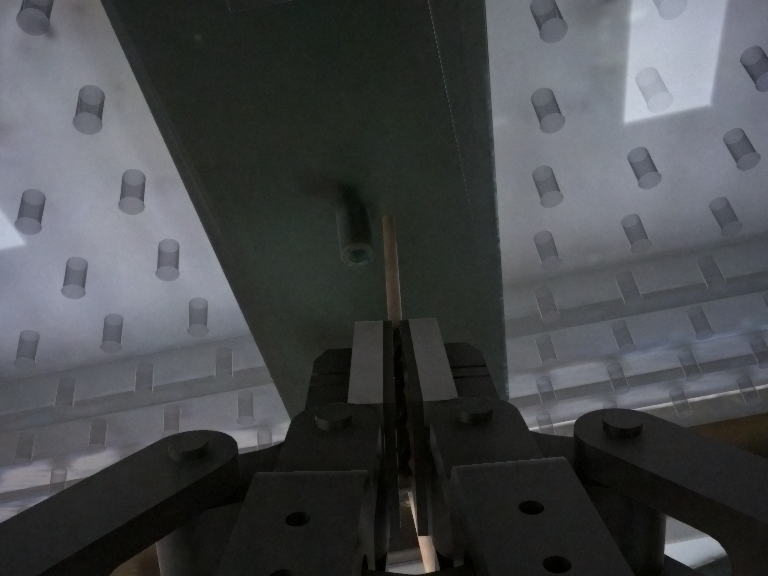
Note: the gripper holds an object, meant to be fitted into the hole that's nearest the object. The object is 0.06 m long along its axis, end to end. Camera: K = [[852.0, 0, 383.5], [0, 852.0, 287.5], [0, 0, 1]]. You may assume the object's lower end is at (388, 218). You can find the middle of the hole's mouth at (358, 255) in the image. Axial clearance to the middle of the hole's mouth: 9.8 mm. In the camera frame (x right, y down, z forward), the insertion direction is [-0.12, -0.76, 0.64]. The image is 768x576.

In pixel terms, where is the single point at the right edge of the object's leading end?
(394, 217)

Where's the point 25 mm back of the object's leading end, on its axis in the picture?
(394, 310)

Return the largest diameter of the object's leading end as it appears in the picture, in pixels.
12

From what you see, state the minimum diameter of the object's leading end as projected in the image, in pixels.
9

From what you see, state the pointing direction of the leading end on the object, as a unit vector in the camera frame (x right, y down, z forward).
[-0.04, -0.73, 0.68]

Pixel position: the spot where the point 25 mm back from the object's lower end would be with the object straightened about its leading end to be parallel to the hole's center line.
(405, 313)

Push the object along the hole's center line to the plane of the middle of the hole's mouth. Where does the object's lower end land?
(382, 184)

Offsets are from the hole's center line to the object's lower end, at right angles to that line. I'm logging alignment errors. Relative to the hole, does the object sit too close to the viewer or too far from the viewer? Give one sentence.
It sits too close to the viewer.

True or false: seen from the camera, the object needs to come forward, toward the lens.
False

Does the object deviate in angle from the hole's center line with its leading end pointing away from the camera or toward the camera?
away

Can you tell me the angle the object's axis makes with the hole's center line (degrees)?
6
